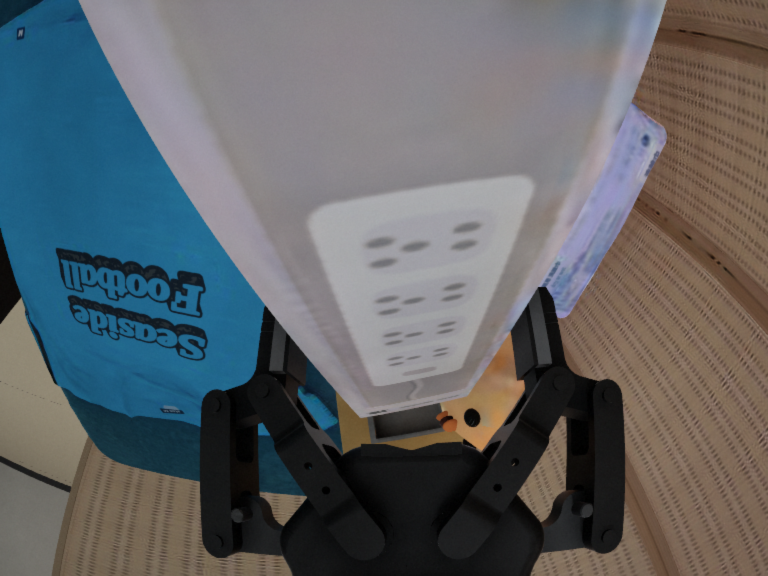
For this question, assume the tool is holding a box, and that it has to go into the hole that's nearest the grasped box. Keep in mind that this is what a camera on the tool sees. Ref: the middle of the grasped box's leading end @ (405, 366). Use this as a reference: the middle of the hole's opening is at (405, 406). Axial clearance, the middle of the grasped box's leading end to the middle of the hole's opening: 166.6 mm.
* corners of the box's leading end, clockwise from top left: (347, 337), (447, 318), (467, 396), (360, 418)
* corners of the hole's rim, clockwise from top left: (368, 385), (433, 374), (444, 427), (375, 438)
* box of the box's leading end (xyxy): [347, 318, 467, 418]
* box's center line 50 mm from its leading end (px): (404, 343)
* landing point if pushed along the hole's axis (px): (406, 404)
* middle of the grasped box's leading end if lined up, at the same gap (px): (404, 370)
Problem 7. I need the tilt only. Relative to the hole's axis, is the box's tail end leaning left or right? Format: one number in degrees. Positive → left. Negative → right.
0
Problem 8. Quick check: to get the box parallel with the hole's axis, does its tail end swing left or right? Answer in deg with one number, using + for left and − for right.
0
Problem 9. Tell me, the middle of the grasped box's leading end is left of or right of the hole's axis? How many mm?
right, 0.9 mm
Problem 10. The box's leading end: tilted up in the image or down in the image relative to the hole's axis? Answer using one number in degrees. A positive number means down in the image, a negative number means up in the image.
1
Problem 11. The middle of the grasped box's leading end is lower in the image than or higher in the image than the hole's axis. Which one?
higher
